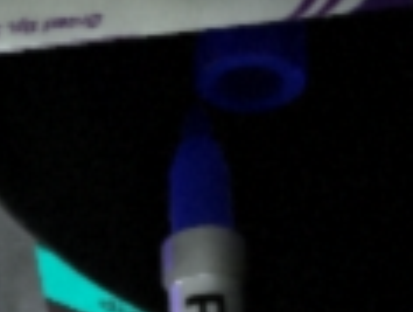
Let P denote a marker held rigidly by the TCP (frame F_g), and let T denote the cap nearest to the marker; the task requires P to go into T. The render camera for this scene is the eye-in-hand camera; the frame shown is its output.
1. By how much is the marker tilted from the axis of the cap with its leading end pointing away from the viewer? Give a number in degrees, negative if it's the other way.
6
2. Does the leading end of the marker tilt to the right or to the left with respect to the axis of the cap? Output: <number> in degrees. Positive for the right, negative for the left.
-5
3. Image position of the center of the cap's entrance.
[248, 85]
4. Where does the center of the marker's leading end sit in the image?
[195, 105]
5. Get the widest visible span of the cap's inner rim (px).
67
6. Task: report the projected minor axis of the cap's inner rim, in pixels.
35
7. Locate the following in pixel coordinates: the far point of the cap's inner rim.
[247, 102]
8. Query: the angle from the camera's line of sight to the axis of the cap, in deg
60
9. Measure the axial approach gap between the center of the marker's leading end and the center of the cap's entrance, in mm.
3.3
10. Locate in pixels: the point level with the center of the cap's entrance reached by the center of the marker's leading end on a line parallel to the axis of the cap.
[196, 84]
